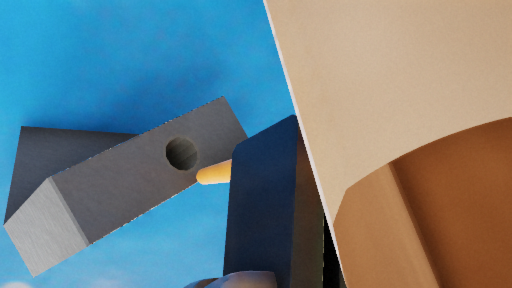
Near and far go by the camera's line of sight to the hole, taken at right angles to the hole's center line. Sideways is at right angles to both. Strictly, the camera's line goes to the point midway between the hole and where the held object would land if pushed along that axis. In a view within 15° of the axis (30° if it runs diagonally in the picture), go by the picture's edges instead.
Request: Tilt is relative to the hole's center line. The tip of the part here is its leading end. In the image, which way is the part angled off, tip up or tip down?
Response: Tip up
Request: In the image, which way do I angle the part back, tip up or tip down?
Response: Tip down
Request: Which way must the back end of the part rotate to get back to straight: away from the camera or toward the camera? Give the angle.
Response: Away from the camera, 5°
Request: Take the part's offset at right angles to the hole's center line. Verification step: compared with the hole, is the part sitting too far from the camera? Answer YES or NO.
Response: YES
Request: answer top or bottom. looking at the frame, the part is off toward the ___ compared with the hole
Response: bottom
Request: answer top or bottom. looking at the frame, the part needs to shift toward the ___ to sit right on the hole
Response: top
